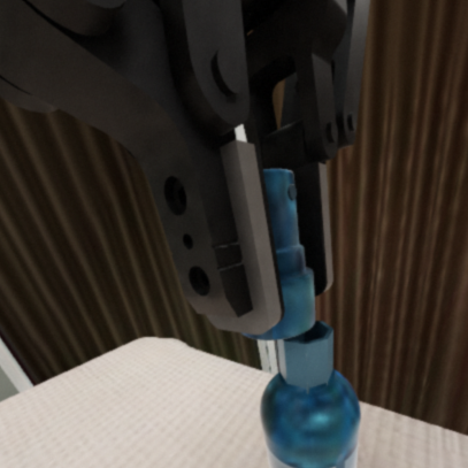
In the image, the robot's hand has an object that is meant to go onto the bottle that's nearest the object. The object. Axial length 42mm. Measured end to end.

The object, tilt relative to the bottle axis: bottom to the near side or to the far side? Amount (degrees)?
1° to the near side

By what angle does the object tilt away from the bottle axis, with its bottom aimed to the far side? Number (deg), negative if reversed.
-1

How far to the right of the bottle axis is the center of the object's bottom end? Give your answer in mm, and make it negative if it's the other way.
-8.8

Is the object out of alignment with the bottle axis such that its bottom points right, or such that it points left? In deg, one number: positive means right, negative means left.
-1

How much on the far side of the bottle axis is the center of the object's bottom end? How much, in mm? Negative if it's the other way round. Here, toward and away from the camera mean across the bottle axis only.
-2.1
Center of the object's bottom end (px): (277, 324)
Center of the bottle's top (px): (304, 329)
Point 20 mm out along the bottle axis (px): (300, 270)
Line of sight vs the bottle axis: 64°
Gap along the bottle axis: 3.8 mm
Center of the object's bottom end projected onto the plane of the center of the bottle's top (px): (278, 334)
